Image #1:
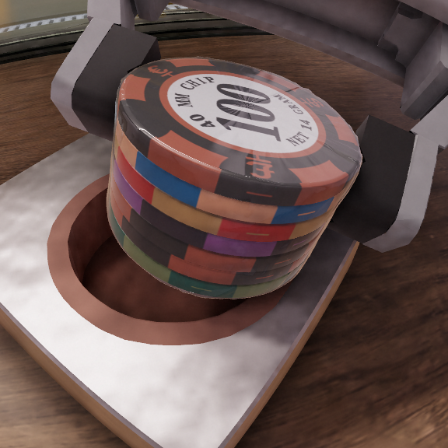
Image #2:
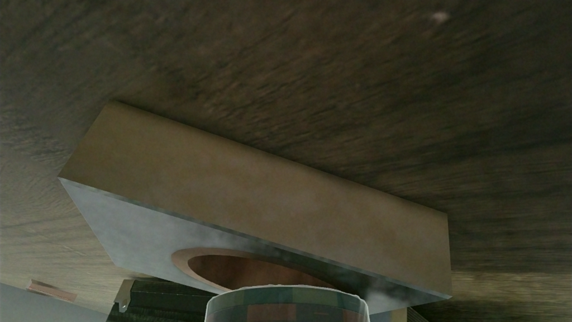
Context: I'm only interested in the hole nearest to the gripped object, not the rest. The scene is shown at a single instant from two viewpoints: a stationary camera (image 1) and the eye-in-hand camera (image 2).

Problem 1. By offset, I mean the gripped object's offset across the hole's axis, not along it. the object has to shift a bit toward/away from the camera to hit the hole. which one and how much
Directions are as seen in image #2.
away, 3.0 mm
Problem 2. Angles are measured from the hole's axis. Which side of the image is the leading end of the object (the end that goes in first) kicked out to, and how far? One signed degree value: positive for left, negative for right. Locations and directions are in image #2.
11°
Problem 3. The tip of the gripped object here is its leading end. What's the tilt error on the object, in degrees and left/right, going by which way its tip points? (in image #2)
11° left
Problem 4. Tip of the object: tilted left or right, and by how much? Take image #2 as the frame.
Left by 11°
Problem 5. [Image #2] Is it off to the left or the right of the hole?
right
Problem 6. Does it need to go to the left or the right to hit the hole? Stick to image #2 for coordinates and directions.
left
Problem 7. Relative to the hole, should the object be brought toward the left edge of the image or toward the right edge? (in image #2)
It should be brought toward the left edge.
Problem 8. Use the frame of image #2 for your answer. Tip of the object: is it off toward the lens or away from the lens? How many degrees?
Away from the lens, 4°
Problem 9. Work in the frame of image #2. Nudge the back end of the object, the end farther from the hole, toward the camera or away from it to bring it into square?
Away from it
